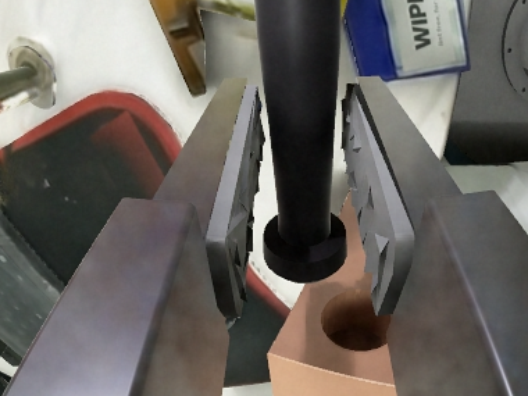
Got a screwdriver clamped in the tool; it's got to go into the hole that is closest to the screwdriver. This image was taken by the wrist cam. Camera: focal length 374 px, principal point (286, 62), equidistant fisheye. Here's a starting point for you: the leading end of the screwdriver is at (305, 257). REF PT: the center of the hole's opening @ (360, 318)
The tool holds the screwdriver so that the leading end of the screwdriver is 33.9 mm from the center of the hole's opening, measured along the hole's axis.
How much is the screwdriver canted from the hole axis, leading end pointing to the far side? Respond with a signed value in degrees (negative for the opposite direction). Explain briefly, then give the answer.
If it were straight, the screwdriver would be seen about 43° from end-on
It's seen about 42° from end-on
Its back end leans 43 - 42 = 1° to the near side, so its leading end points to the far side
So: 1

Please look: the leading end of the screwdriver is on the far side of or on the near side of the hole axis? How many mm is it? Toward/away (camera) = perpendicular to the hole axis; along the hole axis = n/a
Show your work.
Leading end at (305, 257), hole at (360, 318)
Gap along the axis ≈ 33.9 mm
Pushed straight in, it lands at (304, 332)
Its miss has a component of 18.0 px to the near side
Scale that way ≈ 2.68 px/mm
Offset = 18.0 / 2.68 = 6.7 mm
So: near side, 6.7 mm

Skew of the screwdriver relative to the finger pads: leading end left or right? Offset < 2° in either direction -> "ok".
ok

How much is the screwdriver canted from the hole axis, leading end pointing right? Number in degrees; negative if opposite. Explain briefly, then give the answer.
Leading end at (305, 257)
50 mm back along its center line: (298, 44)
If it were straight, that would be at (304, 42)
The difference has a component of 4.7 px left
At about 5.91 px/mm, that's 4.7 / 5.91 = 0.8 mm
Its back end leans asin(0.8 / 50) = 1° that way, so its leading end points right
So: 1

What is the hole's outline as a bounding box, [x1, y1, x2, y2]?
[320, 289, 400, 351]

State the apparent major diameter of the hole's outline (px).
80 px

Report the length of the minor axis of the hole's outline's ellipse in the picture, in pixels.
61 px

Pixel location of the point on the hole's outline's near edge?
(359, 351)

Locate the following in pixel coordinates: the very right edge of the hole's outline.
(400, 319)

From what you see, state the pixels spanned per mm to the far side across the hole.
2.6

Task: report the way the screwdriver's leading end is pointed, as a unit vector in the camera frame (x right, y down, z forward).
[0.05, 0.95, 0.31]

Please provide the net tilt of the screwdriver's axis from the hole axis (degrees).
2°
